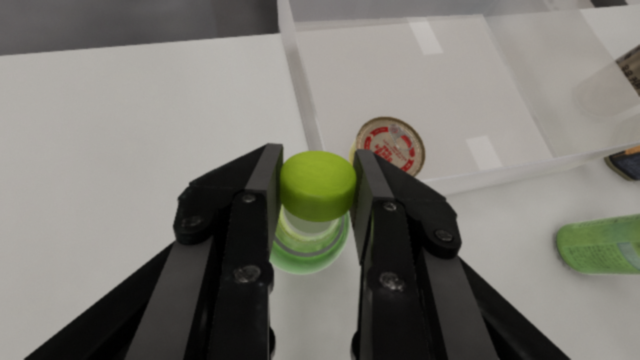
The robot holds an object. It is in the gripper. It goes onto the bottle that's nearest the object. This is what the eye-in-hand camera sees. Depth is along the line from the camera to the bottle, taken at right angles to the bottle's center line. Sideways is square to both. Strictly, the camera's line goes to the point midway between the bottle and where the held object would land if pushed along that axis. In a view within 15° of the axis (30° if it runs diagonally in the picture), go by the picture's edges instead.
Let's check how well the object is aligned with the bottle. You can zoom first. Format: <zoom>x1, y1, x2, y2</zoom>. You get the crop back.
<zoom>240, 130, 380, 270</zoom>
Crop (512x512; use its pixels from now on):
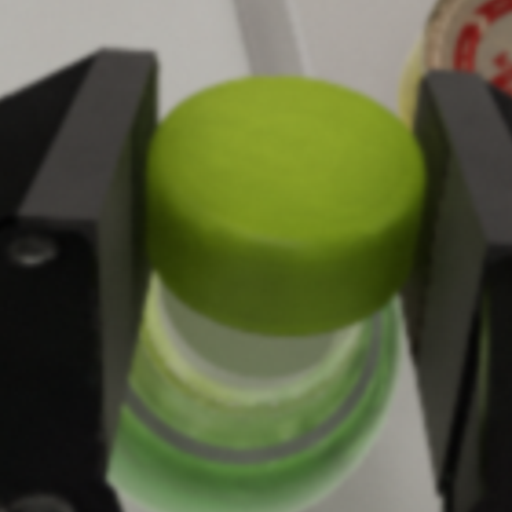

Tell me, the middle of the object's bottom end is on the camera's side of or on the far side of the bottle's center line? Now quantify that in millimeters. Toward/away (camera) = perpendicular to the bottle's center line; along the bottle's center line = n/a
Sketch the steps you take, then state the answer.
Bottom at [280, 234], bottle at [264, 272]
Gap along the axis ≈ 11.2 mm
Pushed straight on, it lands at [269, 258]
Its miss has a component of 15.2 px away from the camera
Scale that way ≈ 7.88 px/mm
Offset = 15.2 / 7.88 = 1.9 mm
Answer: Far side, 1.9 mm

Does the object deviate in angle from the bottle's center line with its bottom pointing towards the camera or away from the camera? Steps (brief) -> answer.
Bottom at [280, 234]
10 mm back along its center line: [287, 164]
If it were straight, that would be at [293, 207]
The difference has a component of 41.0 px away from the camera
At about 9.05 px/mm, that's 41.0 / 9.05 = 4.5 mm
Its back end leans asin(4.5 / 10) = 27° that way, so its bottom points towards the camera
Answer: Towards

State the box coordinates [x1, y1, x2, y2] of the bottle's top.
[159, 173, 367, 379]

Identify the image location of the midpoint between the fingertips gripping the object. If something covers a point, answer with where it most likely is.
[284, 169]

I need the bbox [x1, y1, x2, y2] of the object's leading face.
[145, 150, 414, 337]

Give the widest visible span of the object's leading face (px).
269 px

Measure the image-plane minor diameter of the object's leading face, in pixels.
185 px

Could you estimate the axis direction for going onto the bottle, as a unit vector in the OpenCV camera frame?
[-0.14, 0.32, 0.94]

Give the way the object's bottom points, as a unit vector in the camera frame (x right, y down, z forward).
[-0.07, 0.76, 0.64]

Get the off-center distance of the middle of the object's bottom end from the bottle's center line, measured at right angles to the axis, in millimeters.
1.9 mm
